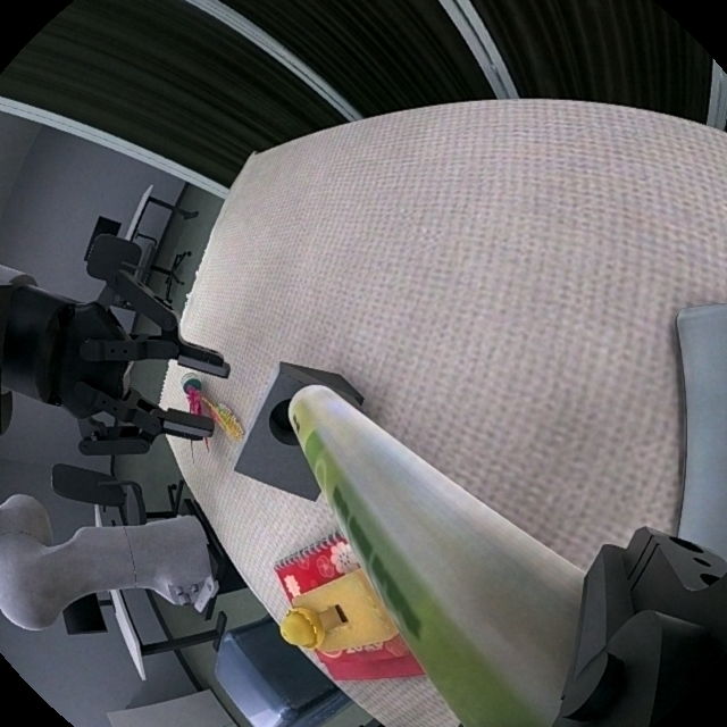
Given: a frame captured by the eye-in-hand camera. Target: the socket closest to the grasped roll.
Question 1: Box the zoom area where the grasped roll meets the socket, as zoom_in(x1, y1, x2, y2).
zoom_in(230, 290, 480, 540)
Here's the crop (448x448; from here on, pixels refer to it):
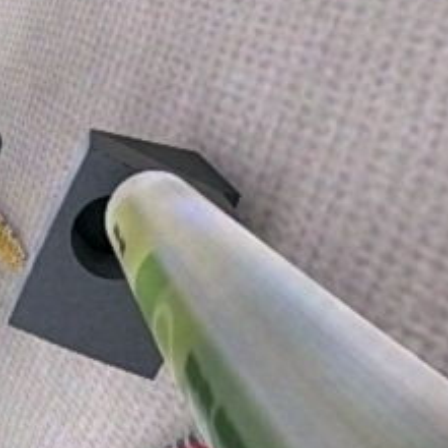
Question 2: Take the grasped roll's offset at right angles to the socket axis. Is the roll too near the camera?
Yes
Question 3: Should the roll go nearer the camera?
No
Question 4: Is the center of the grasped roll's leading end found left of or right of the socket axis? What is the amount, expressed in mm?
16.7 mm right
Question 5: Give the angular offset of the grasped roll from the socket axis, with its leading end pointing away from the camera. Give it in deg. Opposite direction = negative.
2.3
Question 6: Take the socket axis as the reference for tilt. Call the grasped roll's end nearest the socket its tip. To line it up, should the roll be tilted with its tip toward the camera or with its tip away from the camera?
Tilt it 2.3° with its tip toward the camera.
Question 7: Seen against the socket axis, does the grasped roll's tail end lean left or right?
Right
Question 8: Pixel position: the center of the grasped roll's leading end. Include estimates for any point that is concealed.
(152, 217)
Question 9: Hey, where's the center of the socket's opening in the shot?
(115, 238)
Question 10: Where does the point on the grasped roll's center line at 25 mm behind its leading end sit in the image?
(166, 235)
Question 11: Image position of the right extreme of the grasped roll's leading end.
(197, 206)
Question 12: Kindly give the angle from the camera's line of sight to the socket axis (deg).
20.6
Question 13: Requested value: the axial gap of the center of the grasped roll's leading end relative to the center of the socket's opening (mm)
15.3
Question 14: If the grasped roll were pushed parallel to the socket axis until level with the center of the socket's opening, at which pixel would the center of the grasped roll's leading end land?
(148, 205)
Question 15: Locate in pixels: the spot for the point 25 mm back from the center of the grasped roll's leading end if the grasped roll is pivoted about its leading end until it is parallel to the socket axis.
(159, 239)
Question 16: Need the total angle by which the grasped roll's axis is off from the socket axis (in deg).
6.4
